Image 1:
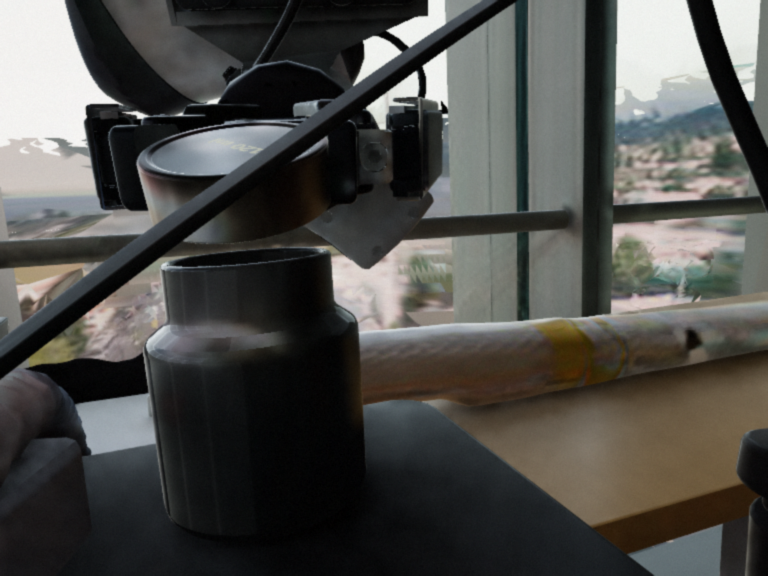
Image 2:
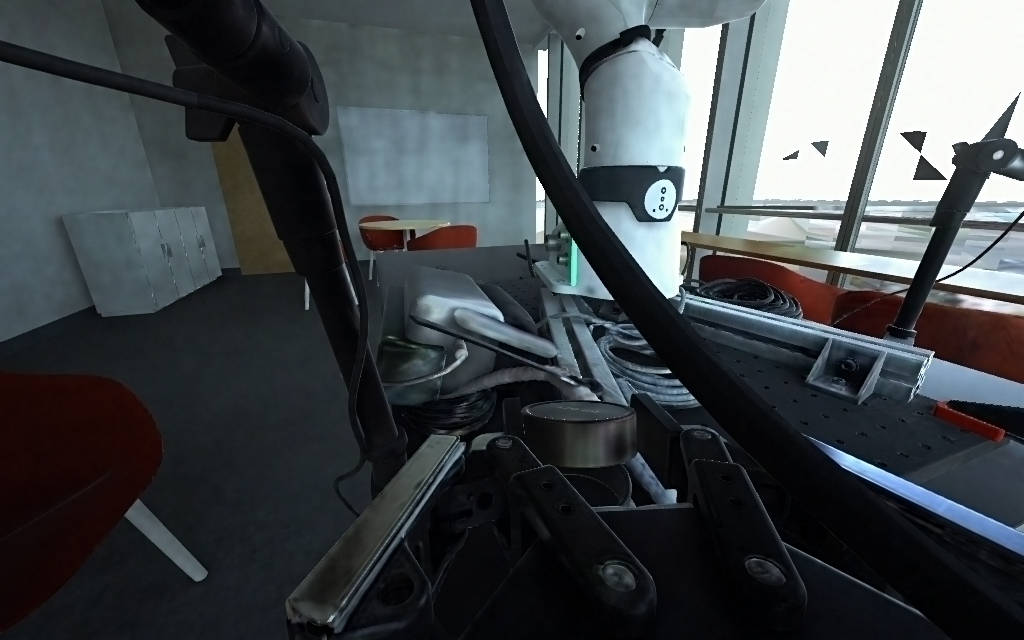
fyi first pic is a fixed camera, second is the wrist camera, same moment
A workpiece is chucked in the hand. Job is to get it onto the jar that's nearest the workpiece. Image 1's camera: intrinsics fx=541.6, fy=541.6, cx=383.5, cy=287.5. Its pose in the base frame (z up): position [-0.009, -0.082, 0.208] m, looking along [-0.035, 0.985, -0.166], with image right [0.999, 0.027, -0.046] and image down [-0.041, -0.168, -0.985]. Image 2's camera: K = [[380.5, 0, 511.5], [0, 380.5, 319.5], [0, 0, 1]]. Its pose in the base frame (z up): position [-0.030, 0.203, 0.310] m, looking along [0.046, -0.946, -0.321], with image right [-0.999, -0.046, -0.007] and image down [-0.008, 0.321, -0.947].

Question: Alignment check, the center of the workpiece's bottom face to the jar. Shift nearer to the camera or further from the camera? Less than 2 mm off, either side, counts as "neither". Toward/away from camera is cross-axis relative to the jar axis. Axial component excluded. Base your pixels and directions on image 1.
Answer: neither
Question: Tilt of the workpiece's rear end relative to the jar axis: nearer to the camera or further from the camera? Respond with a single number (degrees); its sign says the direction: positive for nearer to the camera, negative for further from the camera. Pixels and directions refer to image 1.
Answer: 21
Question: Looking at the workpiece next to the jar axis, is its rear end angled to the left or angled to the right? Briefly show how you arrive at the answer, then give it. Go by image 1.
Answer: Bottom at (245, 204)
10 mm back along its center line: (239, 169)
If it were straight, that would be at (242, 167)
The difference has a component of 2.8 px to the left
At about 3.82 px/mm, that's 2.8 / 3.82 = 0.7 mm
Its rear end leans asin(0.7 / 10) = 4° that way, so its bottom points to the right
So: left
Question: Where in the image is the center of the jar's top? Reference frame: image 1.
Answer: (249, 255)
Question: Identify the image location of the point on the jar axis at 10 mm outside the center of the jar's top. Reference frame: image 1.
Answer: (246, 219)
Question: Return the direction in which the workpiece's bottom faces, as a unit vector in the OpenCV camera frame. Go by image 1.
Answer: [0.02, 0.85, 0.52]
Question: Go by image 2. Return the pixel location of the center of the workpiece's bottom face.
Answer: (578, 448)
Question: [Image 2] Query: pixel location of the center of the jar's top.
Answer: (577, 475)
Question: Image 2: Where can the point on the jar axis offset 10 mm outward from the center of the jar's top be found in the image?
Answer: (578, 456)
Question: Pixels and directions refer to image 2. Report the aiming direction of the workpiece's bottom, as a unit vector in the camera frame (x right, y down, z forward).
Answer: [0.02, 1.00, -0.05]
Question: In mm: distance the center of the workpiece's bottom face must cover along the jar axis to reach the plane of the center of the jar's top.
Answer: 13.9 mm
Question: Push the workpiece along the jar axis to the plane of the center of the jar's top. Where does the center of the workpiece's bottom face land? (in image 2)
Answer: (576, 476)
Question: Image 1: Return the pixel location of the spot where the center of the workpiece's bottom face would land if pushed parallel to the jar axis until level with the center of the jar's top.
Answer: (250, 254)
